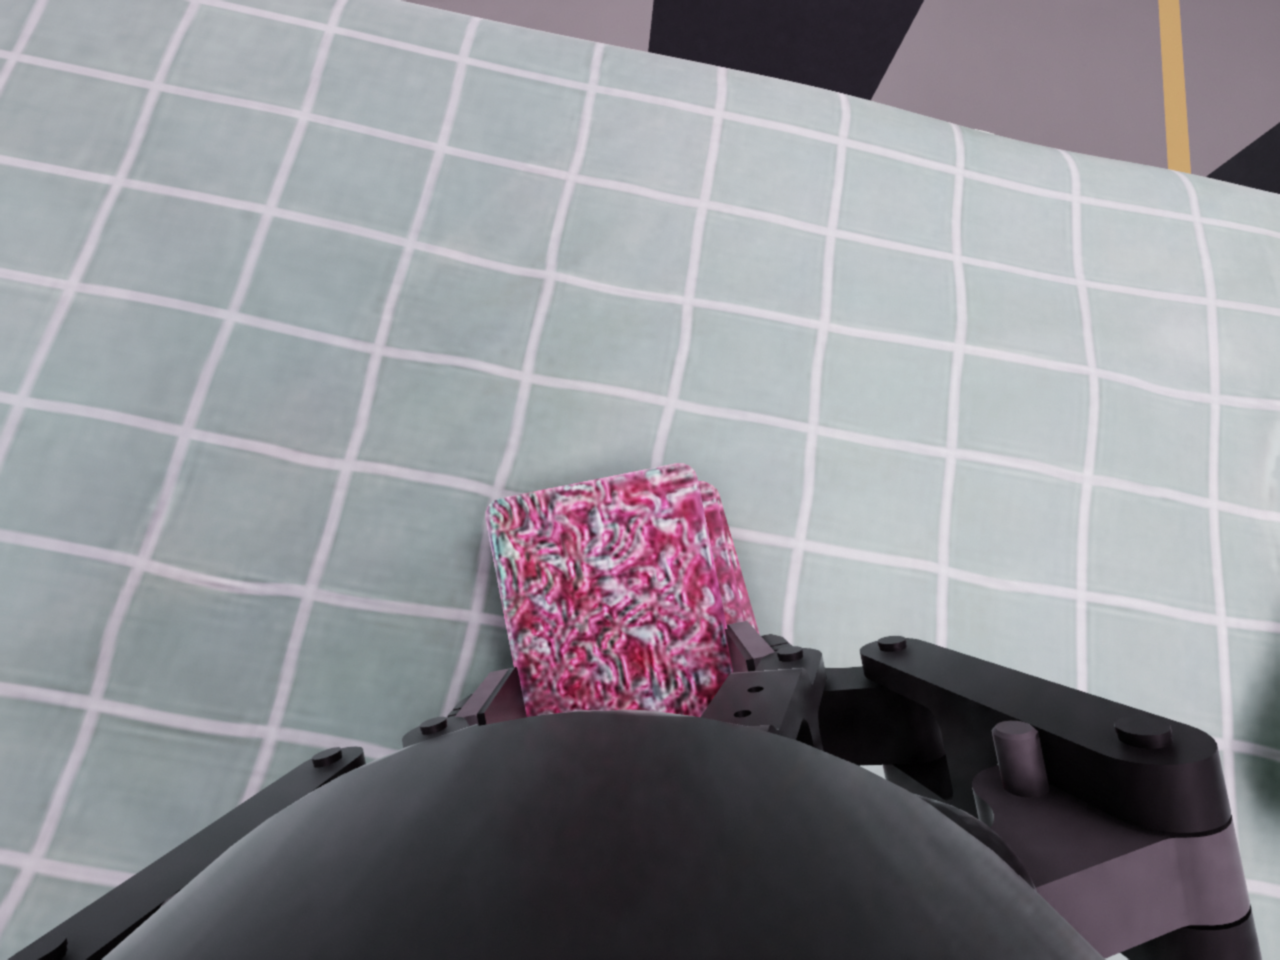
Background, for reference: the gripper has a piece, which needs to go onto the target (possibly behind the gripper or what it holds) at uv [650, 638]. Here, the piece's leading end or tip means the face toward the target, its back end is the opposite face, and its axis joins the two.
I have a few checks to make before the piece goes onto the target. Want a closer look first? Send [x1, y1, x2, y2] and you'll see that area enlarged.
[290, 280, 970, 960]
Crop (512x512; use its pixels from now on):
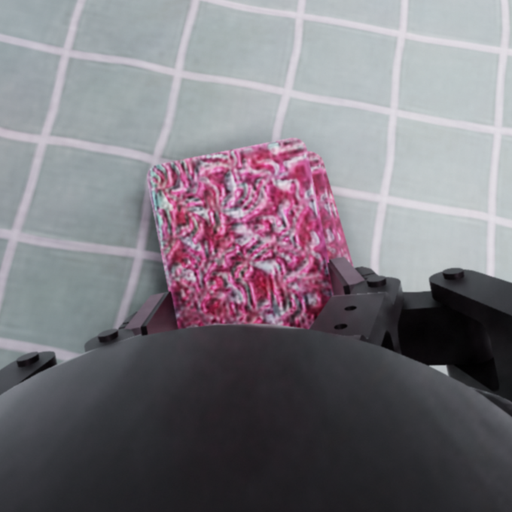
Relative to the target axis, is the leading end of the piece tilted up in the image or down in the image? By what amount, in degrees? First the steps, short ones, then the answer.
Leading end at (277, 268)
10 mm back along its center line: (274, 276)
If it were straight, that would be at (280, 268)
The difference has a component of 8.1 px down in the image
At about 3.2 px/mm, that's 8.1 / 3.2 = 2.5 mm
Its back end leans asin(2.5 / 10) = 14° that way, so its leading end points up in the image
=> 14 degrees up
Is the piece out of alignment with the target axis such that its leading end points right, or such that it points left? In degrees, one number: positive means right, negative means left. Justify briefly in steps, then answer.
Leading end at (277, 268)
10 mm back along its center line: (274, 276)
If it were straight, that would be at (280, 268)
The difference has a component of 6.4 px left
At about 3.08 px/mm, that's 6.4 / 3.08 = 2.1 mm
Its back end leans asin(2.1 / 10) = 12° that way, so its leading end points right
=> 12
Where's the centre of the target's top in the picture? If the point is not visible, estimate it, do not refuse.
(271, 269)
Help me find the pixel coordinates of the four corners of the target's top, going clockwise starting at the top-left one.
(179, 173), (318, 148), (370, 372), (217, 409)
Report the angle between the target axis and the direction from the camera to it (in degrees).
6
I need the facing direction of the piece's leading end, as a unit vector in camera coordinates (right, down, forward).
[0.13, -0.01, 0.99]
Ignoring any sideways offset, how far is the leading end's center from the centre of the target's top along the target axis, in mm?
Unclear when looking along the axis: probably 12 to 32 mm. A side view would help.
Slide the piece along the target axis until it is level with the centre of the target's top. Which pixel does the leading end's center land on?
(271, 268)
